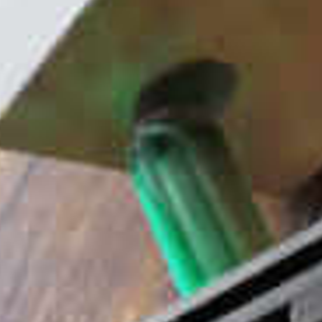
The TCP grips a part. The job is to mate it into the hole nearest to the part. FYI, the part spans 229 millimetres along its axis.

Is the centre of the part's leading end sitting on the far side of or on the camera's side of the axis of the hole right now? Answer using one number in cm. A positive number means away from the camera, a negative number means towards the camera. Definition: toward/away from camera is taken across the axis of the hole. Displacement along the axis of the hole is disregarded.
-0.2
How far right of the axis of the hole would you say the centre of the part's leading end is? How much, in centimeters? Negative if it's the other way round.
-0.6
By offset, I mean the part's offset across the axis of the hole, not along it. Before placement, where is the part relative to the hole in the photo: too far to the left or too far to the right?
It's too far to the left.
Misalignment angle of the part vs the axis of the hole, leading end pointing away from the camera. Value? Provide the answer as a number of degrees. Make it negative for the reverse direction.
-2
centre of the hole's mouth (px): (185, 98)
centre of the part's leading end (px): (161, 122)
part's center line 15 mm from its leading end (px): (192, 188)
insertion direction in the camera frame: [-0.37, -0.85, 0.39]
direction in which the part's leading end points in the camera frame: [-0.38, -0.85, 0.36]
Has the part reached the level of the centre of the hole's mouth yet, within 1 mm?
no
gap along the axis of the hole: 0.4 cm
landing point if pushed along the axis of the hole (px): (154, 105)
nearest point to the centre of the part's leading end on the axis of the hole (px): (193, 114)
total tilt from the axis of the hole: 2°
